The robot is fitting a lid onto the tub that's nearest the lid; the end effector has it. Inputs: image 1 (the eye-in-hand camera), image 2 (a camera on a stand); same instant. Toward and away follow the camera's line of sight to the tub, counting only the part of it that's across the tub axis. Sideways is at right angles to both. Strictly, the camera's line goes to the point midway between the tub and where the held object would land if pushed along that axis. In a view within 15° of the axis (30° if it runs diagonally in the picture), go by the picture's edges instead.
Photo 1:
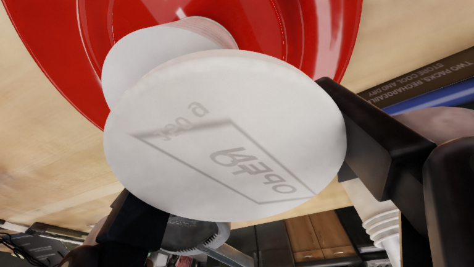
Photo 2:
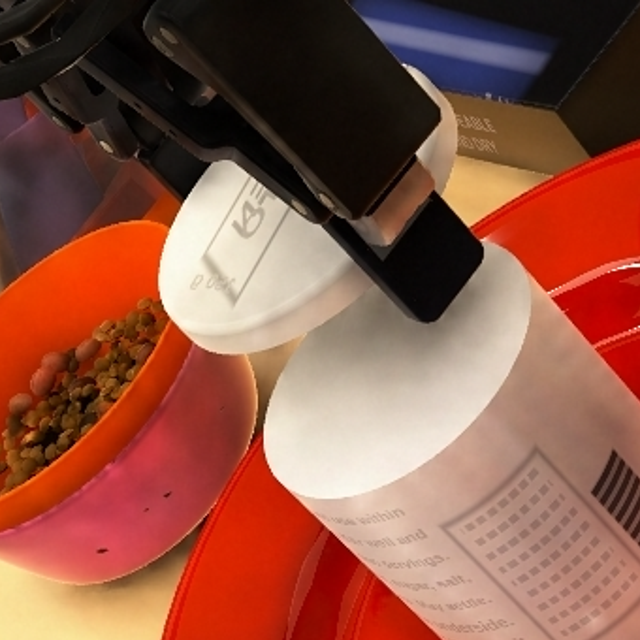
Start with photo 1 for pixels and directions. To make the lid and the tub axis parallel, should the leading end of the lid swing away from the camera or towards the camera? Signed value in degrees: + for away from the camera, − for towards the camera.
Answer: 0
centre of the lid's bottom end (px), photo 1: x=229, y=160
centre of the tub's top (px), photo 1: x=183, y=111
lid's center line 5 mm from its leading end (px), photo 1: x=229, y=170
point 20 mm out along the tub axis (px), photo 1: x=172, y=136
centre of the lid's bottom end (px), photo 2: x=313, y=216
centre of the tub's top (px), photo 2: x=392, y=365
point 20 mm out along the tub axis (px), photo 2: x=339, y=310
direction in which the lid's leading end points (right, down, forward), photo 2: [0.64, 0.58, 0.50]
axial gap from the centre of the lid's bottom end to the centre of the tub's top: 29.5 mm
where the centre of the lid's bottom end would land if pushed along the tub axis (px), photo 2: x=388, y=296
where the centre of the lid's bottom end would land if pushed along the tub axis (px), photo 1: x=229, y=119
